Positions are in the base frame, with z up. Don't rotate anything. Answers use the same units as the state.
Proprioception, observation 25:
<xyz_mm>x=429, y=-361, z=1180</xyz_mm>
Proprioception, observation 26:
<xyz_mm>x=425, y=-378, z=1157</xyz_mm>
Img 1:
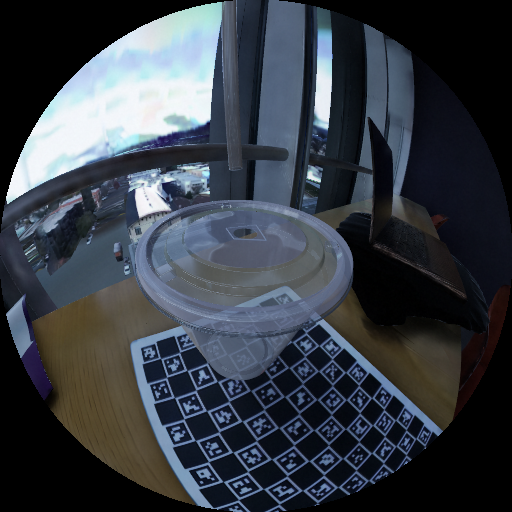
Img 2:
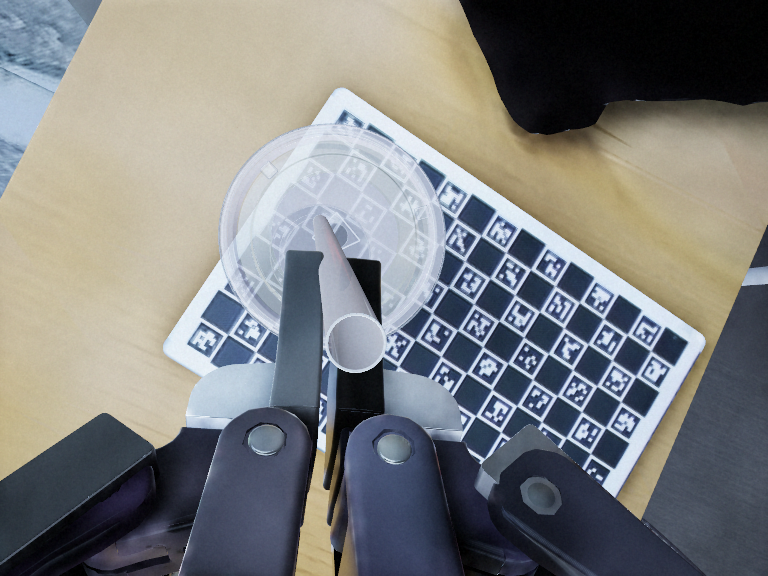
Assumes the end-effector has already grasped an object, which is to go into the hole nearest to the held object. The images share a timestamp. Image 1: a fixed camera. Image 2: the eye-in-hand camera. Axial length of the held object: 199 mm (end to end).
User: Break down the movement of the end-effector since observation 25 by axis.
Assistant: x=-4, y=-17, z=-23
